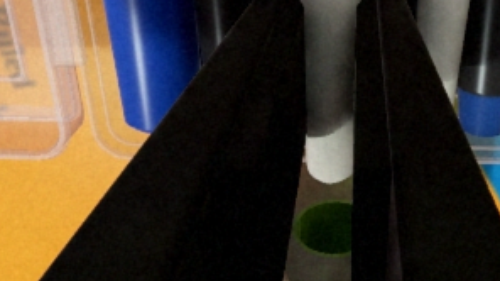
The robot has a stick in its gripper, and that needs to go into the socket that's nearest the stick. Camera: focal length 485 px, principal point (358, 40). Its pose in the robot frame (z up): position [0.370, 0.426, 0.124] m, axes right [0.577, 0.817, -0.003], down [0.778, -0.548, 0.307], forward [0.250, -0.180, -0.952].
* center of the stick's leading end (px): (331, 170)
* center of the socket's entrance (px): (335, 226)
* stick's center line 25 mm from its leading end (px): (331, 34)
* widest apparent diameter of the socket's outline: 77 px
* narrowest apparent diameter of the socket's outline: 51 px
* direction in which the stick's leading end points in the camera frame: [-0.02, 0.93, 0.37]
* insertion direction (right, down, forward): [-0.01, 0.95, 0.31]
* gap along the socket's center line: 11.1 mm
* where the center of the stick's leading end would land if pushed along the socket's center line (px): (331, 224)
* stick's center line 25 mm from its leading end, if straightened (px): (330, 31)
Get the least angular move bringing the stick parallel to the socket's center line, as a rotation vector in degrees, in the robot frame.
[-2, -3, 0]
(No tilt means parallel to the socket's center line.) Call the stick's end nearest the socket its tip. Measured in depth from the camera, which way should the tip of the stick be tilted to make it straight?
Toward the camera
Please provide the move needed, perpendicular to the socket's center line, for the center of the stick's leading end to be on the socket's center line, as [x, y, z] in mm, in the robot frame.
[0.4, 0.5, 0.4]
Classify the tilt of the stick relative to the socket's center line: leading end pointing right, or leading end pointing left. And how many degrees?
0°
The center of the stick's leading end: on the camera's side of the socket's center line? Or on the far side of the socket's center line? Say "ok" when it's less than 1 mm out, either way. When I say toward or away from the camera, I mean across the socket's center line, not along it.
ok
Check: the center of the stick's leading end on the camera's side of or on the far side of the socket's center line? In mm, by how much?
far side, 0.4 mm
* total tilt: 4°
